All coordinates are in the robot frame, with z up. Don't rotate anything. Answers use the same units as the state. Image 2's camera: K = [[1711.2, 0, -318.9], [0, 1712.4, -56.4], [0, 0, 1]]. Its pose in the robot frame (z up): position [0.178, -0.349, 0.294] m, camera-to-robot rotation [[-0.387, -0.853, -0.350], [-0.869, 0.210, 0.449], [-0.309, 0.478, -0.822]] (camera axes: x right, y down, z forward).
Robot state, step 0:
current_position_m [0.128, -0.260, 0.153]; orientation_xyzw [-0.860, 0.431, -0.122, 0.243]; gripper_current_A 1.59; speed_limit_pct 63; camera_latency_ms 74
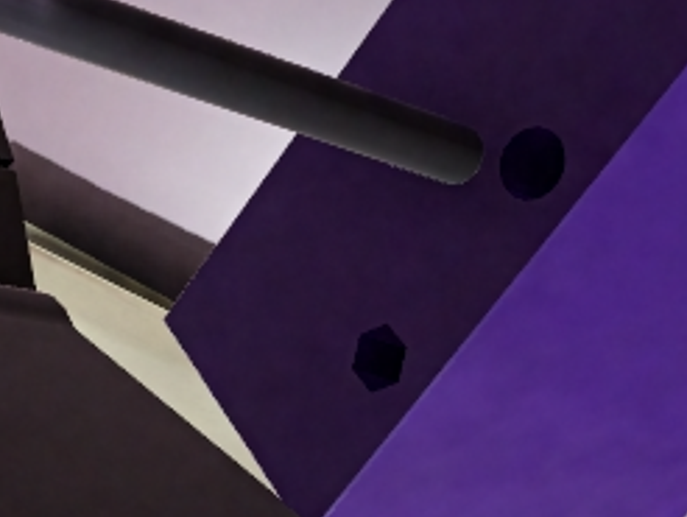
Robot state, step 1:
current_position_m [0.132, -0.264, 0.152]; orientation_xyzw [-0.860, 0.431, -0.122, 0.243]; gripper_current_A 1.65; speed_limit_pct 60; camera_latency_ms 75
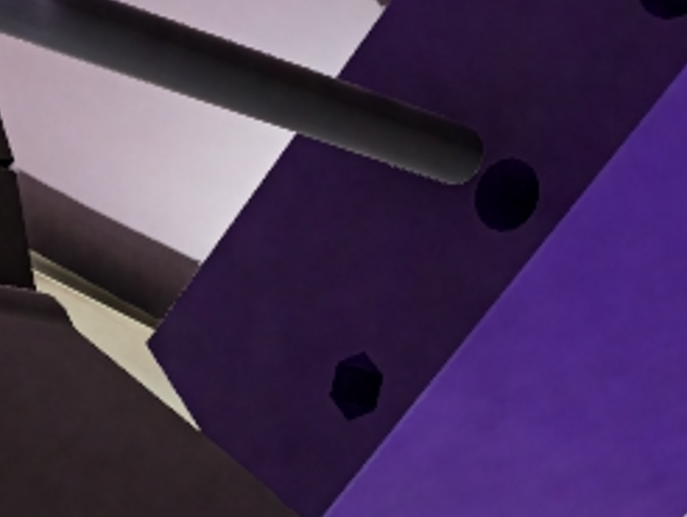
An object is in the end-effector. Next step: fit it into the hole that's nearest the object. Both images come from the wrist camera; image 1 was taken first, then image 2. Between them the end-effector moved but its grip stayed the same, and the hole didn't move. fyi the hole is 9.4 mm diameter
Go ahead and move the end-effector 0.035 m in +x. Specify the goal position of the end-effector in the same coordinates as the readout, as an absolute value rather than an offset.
[0.167, -0.264, 0.152]

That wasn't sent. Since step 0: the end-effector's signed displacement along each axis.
[0.004, -0.004, -0.001]

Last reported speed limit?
60%

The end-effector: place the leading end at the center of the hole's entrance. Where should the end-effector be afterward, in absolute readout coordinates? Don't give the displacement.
[0.126, -0.268, 0.153]
